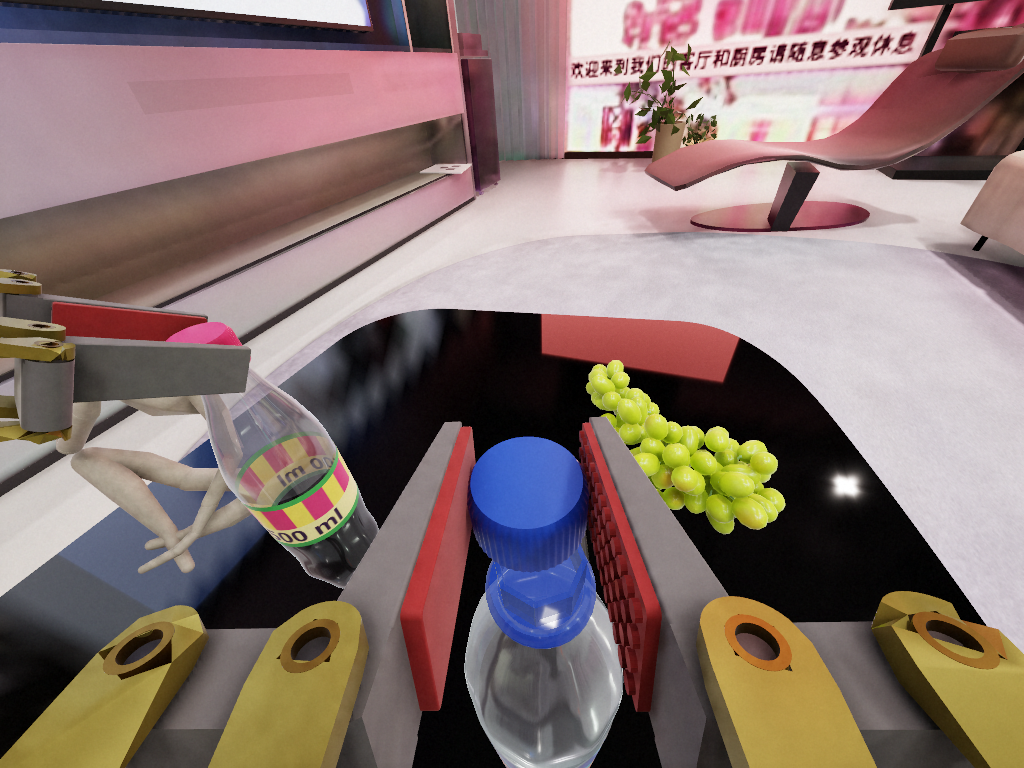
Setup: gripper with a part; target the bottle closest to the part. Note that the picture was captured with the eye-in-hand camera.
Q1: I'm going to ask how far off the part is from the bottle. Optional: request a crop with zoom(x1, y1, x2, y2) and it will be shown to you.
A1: zoom(440, 470, 650, 680)
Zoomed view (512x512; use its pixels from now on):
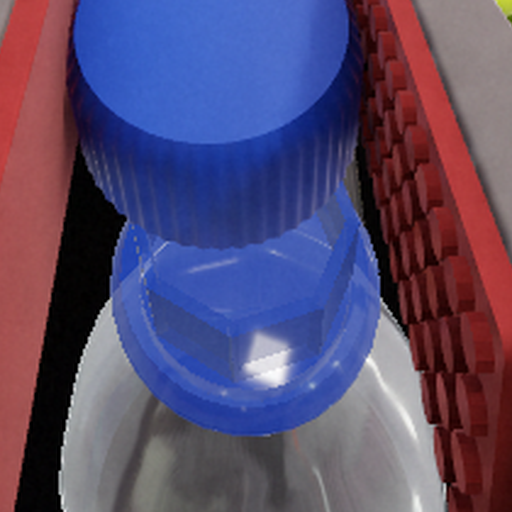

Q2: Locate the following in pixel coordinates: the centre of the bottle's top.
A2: [241, 210]

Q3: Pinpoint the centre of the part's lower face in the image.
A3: [217, 110]

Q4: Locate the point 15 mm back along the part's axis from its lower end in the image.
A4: [210, 24]

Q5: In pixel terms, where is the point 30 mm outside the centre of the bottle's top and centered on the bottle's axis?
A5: [234, 46]

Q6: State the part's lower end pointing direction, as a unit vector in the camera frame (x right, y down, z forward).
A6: [0.07, 0.79, 0.62]

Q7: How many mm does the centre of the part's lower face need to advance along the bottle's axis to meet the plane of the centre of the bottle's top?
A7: 7.2 mm

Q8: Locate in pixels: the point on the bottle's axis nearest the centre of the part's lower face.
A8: [239, 176]

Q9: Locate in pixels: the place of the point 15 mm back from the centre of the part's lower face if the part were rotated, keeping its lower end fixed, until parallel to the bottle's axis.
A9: [212, 27]

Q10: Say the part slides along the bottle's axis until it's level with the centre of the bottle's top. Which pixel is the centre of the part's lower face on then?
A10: [219, 144]

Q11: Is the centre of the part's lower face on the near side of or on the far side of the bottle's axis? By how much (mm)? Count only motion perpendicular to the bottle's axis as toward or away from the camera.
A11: Far side, 7.7 mm

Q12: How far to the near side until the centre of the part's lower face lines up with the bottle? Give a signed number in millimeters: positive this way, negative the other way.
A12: 7.7

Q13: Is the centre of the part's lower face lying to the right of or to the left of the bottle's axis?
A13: Left

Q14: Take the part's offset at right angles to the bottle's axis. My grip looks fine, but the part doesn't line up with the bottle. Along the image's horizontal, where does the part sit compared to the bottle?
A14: To the left of it.

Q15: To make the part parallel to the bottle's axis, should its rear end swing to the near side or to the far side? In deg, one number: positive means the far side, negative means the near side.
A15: -1.4
